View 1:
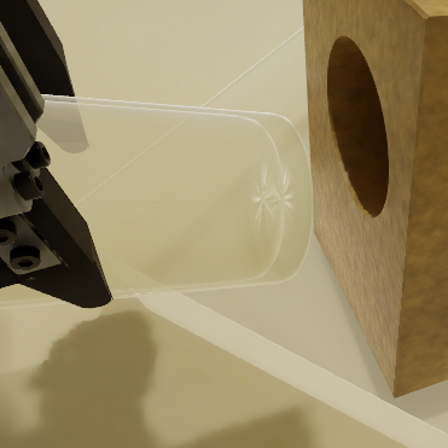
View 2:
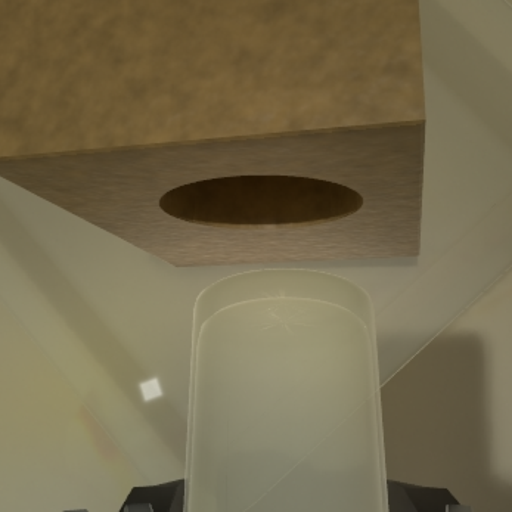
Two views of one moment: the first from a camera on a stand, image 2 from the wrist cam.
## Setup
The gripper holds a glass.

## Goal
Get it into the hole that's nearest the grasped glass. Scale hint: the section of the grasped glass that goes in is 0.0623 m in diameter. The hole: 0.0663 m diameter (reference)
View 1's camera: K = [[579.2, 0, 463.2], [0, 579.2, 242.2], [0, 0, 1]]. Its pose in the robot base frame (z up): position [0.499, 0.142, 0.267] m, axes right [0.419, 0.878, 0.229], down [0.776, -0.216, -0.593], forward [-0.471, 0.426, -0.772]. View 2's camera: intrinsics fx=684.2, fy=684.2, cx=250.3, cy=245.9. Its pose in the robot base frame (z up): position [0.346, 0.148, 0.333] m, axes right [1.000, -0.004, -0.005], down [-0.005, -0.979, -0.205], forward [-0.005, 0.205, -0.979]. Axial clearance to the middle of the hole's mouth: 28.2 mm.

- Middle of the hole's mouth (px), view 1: [354, 130]
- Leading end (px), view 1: [284, 199]
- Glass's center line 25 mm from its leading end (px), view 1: [214, 199]
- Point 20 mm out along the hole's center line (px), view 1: [301, 137]
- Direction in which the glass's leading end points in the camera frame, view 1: [0.80, -0.05, 0.60]
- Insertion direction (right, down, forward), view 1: [0.88, -0.22, 0.43]
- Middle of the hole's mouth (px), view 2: [260, 206]
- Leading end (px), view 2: [283, 300]
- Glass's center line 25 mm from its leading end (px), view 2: [283, 369]
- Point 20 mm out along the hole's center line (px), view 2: [261, 266]
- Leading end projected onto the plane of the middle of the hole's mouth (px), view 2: [282, 222]
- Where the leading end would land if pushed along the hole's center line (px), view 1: [356, 186]
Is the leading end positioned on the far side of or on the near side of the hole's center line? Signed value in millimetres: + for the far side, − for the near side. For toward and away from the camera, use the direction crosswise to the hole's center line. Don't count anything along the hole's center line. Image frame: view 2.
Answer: 22.7
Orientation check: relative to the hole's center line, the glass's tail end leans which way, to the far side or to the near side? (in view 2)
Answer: Near side
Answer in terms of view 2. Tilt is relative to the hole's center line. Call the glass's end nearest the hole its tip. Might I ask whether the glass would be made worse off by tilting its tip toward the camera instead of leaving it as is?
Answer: No
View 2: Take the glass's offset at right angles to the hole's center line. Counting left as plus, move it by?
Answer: 7.2 mm
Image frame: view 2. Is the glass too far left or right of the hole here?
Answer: right
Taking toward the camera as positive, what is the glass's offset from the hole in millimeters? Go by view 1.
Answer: -11.4 mm
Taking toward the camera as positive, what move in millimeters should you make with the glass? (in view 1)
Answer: 11.4 mm
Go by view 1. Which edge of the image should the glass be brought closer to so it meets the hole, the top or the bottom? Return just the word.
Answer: top
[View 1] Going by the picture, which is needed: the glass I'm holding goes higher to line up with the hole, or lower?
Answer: higher
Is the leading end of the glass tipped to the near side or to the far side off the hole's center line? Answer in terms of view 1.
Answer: Far side
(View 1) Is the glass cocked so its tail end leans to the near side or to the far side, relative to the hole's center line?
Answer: Near side
